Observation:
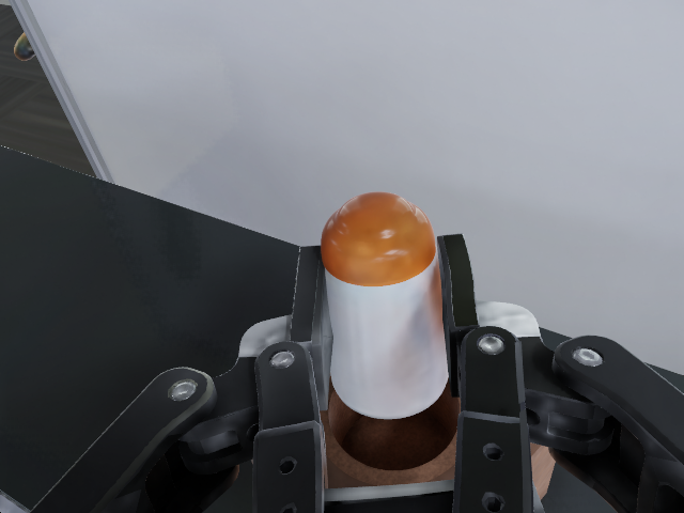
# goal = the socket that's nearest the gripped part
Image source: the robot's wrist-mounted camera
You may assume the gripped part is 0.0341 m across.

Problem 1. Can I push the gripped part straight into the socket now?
No. Tilt the gripped part's top 10 deg towards the camera, pivoting on its bottom. Move the gripped part 7.4 mm towards the camera. Then guide it straight in.
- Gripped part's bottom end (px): [390, 379]
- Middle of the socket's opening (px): [393, 408]
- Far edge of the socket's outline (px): [389, 354]
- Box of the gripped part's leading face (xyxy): [336, 341, 445, 422]
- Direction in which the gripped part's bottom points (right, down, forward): [0.11, 0.80, 0.58]
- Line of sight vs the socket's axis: 31 deg
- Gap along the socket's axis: 4.1 mm
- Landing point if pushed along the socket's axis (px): [391, 386]
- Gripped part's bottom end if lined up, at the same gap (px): [392, 400]
